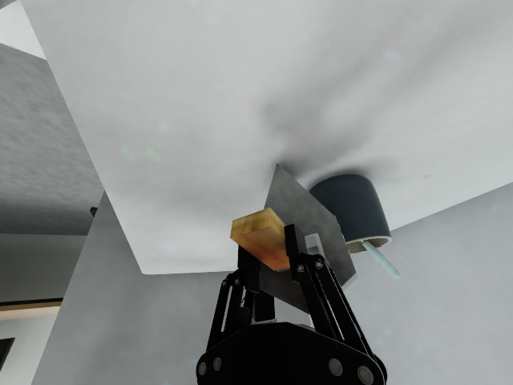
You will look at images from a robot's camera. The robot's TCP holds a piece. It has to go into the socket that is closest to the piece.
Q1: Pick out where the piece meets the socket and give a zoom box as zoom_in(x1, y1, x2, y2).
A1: zoom_in(220, 210, 340, 330)
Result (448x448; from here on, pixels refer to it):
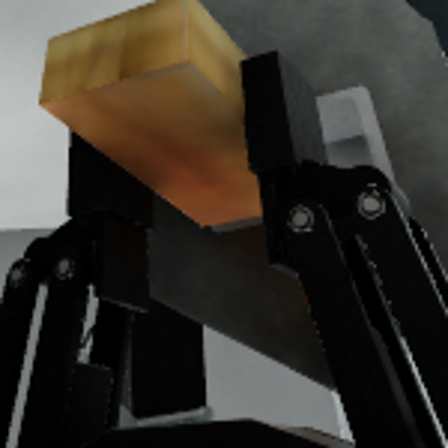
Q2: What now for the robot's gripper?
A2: Tilt the piece's back end 9 deg toward the bottom of the picture and 12 deg toward the viewer, pivoting on its leading end. Shift the piece 7.4 mm toward the top of the picture and 2.2 mm toward the viewer. Then slide it straight in.
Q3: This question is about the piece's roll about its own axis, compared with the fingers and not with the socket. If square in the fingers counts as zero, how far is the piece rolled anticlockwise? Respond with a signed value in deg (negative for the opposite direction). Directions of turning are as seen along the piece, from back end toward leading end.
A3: 0
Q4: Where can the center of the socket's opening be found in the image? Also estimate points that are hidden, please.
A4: (288, 159)
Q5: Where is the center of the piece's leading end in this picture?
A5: (260, 183)
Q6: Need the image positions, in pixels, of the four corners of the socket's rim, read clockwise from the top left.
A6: (208, 133), (354, 95), (381, 189), (223, 222)
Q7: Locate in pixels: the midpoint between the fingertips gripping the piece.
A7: (191, 105)
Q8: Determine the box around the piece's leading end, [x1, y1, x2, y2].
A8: [200, 138, 331, 228]
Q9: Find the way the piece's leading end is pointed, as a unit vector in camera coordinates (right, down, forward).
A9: [0.53, 0.60, 0.61]
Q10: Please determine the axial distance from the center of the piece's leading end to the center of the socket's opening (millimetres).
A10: 3.4 mm
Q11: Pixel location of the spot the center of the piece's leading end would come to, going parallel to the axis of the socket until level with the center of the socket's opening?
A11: (265, 186)
